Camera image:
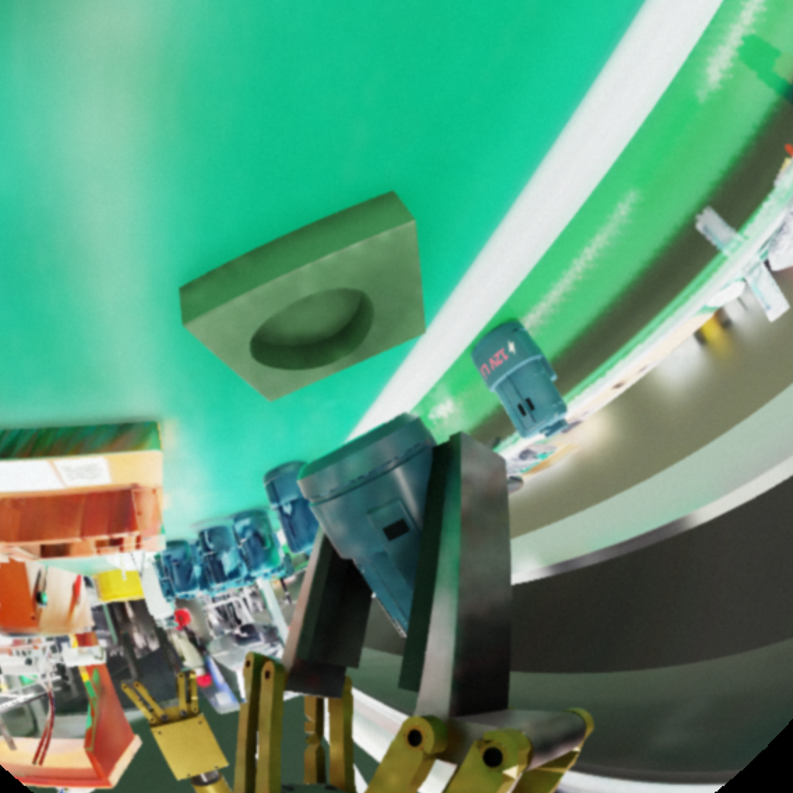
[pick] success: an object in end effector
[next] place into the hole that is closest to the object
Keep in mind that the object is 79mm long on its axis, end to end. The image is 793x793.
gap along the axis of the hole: 40.6 mm
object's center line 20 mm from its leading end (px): (384, 492)
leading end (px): (354, 438)
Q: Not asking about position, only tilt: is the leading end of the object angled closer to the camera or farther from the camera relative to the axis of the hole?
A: closer
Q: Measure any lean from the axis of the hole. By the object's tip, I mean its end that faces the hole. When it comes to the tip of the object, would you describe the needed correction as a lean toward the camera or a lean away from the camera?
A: Away
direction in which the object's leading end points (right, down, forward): [-0.48, -0.87, 0.15]
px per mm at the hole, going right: 2.7
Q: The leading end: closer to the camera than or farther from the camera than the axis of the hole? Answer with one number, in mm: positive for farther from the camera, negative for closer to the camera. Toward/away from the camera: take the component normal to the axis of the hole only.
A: 2.8
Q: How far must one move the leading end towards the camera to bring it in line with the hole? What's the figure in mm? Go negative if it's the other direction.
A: 2.8
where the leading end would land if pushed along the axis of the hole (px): (316, 339)
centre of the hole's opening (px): (316, 335)
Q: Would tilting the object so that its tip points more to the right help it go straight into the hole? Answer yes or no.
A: yes
